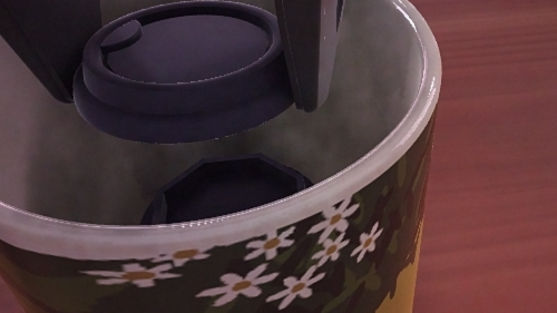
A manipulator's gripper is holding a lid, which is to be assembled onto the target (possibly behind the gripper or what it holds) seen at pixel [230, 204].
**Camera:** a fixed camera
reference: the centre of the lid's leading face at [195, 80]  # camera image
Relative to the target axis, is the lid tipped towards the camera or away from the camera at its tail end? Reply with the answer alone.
Away
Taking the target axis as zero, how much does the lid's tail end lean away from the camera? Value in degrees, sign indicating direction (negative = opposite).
5
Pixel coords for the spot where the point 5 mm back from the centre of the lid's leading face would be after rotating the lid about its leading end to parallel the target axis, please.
[189, 54]
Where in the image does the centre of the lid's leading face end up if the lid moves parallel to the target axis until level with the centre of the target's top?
[225, 214]
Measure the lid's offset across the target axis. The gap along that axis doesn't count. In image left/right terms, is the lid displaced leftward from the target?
Yes
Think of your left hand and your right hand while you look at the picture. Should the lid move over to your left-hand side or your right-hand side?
It should move over to the right-hand side.
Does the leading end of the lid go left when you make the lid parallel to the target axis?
No
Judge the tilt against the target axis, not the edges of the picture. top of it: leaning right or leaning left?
right
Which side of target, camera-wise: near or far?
Near.
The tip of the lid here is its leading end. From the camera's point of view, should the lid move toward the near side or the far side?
Toward the far side.
